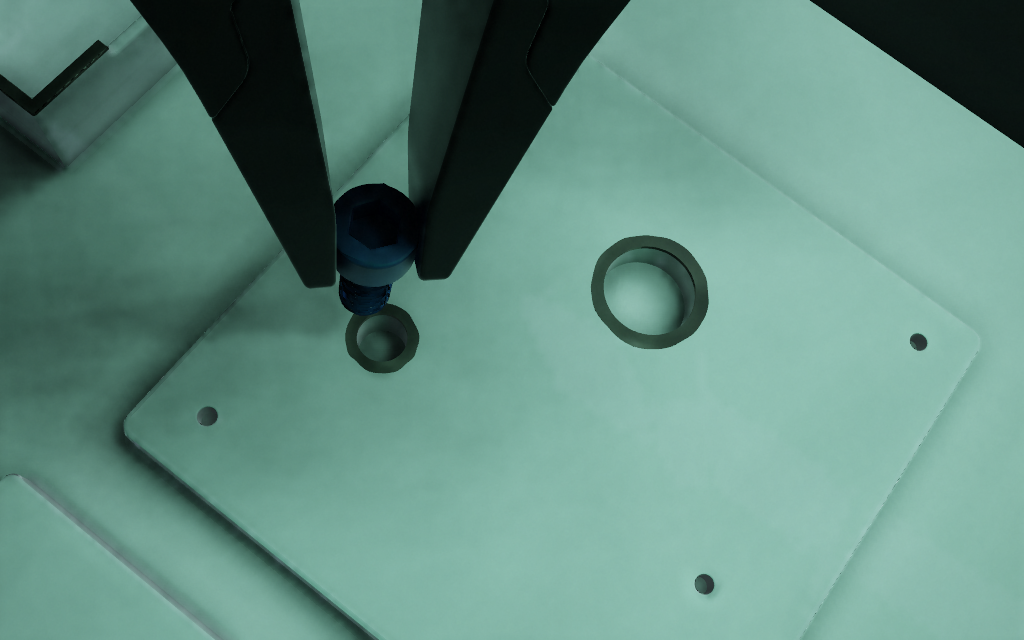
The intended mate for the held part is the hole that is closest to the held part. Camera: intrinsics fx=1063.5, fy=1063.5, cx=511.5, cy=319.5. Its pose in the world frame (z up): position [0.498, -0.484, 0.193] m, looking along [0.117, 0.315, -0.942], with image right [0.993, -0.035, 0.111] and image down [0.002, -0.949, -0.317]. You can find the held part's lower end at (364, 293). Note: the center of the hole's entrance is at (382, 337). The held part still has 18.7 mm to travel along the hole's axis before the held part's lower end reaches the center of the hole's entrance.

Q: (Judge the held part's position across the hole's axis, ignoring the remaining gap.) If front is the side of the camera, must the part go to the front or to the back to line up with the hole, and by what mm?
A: To the front, 1.5 mm.

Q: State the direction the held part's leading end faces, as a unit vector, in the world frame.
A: [-0.07, 0.01, -1.00]

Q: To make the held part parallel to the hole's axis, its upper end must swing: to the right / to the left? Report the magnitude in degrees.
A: 4 degrees left

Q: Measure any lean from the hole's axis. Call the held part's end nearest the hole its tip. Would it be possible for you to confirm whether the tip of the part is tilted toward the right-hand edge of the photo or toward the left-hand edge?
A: It is tilted toward the left-hand edge.

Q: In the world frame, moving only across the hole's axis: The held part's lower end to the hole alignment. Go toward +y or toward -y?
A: -y

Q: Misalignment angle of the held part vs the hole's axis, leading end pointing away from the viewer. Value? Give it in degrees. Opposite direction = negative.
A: 1

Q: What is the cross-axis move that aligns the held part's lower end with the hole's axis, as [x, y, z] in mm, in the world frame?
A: [2.8, -1.4, 0.0]

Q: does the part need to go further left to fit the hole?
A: no

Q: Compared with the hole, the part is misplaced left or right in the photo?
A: Left

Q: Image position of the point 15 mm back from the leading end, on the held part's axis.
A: (369, 259)

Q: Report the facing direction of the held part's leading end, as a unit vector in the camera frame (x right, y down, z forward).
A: [-0.18, 0.30, 0.93]

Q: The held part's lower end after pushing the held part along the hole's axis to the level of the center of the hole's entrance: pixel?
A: (366, 329)

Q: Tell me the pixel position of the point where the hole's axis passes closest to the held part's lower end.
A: (381, 301)
